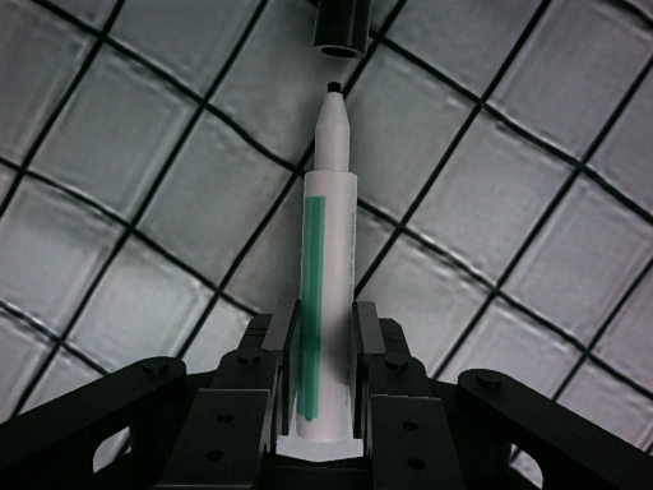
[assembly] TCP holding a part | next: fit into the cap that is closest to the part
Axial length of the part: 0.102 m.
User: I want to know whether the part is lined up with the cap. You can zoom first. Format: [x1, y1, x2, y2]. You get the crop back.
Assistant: [250, 0, 410, 160]
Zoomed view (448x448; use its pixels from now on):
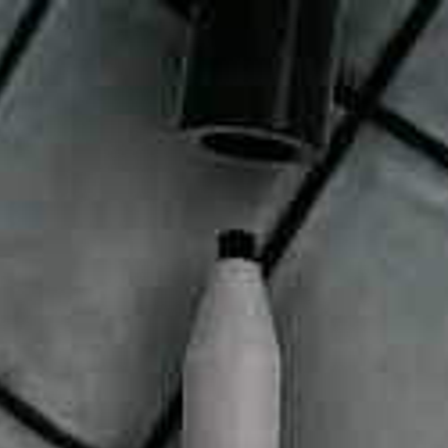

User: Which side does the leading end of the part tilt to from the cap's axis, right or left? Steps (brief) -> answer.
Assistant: Leading end at (237, 236)
20 mm back along its center line: (230, 424)
If it were straight, that would be at (213, 428)
The difference has a component of 16.2 px right
At about 9.47 px/mm, that's 16.2 / 9.47 = 1.7 mm
Its back end leans asin(1.7 / 20) = 5° that way, so its leading end points left
Answer: left

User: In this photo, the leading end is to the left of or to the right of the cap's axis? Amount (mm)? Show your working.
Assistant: Leading end at (237, 236), cap at (249, 147)
Gap along the axis ≈ 8.7 mm
Pushed straight in, it lands at (247, 151)
Its miss has a component of 1.6 px left
Scale that way ≈ 9.62 px/mm
Offset = 1.6 / 9.62 = 0.2 mm
Answer: 0.2 mm left

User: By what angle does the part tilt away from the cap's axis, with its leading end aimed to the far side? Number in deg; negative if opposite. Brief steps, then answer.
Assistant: If it were straight, the part would be seen about 80° from end-on
It's seen about 70° from end-on
Its back end leans 80 - 70 = 10° to the near side, so its leading end points to the far side
Answer: 10

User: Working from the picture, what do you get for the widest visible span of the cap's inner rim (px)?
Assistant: 99

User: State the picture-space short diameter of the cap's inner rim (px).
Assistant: 24

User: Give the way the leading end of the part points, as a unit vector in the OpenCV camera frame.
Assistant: [0.04, -1.00, 0.06]

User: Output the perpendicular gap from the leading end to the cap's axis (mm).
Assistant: 1.9
